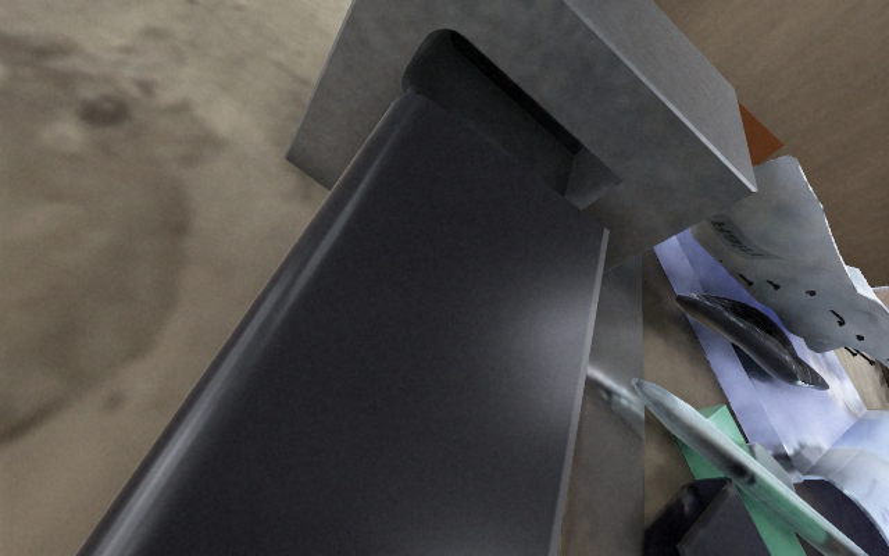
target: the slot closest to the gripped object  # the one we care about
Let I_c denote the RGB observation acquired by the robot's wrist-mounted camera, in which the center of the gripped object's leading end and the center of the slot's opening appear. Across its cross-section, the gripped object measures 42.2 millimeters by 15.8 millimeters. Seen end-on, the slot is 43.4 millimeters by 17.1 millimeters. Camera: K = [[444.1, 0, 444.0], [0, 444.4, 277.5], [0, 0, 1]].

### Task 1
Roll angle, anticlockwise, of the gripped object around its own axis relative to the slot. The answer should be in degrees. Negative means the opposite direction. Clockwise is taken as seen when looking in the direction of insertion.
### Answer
3

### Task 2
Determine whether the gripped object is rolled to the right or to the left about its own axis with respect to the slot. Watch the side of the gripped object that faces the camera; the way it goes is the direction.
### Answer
Left
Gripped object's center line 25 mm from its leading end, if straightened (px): (443, 289)
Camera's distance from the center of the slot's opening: 8.8 cm
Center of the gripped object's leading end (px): (487, 187)

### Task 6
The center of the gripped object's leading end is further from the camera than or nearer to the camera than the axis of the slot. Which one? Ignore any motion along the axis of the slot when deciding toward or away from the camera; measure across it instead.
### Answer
Further

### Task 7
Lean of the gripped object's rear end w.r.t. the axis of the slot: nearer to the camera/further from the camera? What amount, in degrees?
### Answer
Further, 5 degrees

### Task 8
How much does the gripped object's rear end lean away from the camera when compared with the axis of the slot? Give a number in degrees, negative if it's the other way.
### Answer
5
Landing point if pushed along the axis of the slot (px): (503, 152)
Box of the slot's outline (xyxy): [392, 13, 623, 227]
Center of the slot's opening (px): (506, 135)

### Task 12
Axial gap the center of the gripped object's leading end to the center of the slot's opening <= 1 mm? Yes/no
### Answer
No
